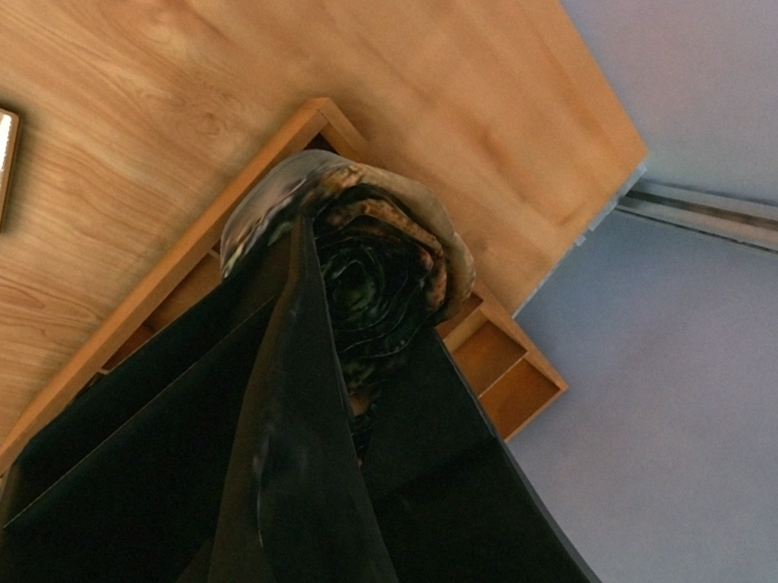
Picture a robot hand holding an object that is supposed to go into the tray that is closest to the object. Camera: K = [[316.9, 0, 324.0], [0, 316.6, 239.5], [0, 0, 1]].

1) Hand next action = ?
Shift the object 7.8 mm right. Then slide it straight in.
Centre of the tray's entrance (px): (326, 237)
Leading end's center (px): (313, 240)
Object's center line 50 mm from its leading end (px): (347, 289)
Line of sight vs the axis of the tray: 28°
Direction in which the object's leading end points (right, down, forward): [-0.29, -0.36, 0.89]
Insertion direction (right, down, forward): [-0.28, -0.38, 0.88]
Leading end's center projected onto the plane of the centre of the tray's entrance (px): (311, 237)
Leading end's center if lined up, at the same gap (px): (327, 240)
